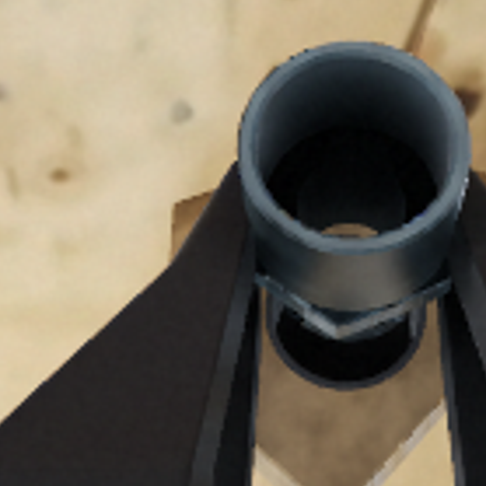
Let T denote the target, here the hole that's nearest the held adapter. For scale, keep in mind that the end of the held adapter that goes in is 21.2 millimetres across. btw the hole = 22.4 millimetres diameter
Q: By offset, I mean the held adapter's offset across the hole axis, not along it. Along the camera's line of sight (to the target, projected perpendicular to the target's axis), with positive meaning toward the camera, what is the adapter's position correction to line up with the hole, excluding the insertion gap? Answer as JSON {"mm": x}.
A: {"mm": -2.7}

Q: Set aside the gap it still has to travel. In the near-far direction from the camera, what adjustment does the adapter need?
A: Move it farther from the camera.

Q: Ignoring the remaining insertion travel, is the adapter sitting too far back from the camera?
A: No.
